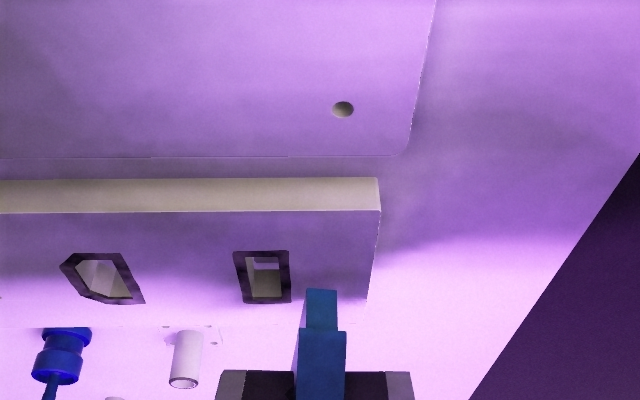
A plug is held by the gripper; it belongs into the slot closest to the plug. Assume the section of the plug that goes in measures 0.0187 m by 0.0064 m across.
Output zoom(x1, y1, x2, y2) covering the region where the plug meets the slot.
zoom(170, 160, 410, 400)
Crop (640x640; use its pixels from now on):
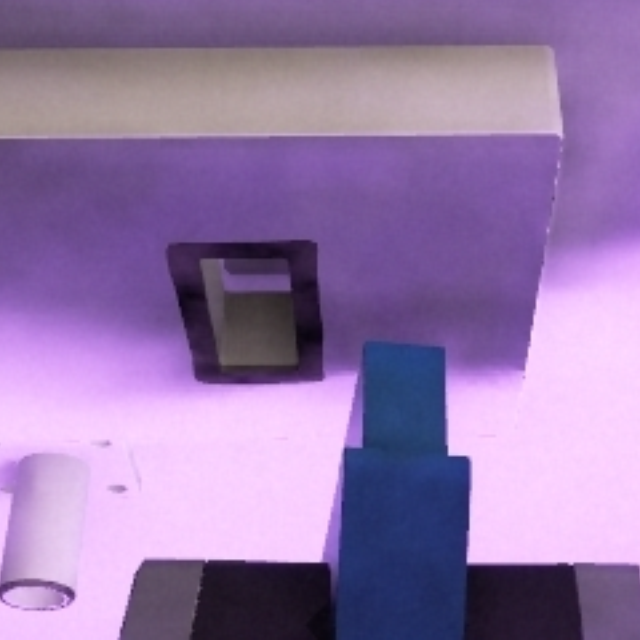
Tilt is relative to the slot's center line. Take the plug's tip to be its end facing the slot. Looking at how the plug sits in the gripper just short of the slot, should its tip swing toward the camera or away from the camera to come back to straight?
Its tip should swing 8.1° toward the camera.
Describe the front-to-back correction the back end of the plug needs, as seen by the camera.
Leaning away from the camera
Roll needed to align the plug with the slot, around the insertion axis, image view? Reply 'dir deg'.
ccw 7.7
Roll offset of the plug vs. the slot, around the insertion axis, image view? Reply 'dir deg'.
cw 7.7
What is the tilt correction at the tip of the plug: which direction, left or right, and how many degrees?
Left, 1.6°
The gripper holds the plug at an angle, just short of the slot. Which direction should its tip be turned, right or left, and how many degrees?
Left, 1.6 degrees
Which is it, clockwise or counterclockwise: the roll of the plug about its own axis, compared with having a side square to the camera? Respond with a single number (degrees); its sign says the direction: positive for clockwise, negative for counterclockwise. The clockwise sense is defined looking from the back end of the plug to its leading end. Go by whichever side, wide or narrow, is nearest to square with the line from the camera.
+7.5
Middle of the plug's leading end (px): (389, 411)
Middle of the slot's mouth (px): (251, 318)
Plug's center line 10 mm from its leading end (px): (388, 520)
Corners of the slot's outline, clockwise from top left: (196, 258), (288, 257), (300, 371), (218, 372)
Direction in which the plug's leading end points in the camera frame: [0.00, -0.69, 0.73]
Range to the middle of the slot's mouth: 12.5 cm
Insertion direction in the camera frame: [-0.02, -0.78, 0.62]
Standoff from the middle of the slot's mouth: 9 mm
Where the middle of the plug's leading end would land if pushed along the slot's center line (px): (387, 318)
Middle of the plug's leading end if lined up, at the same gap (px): (246, 412)
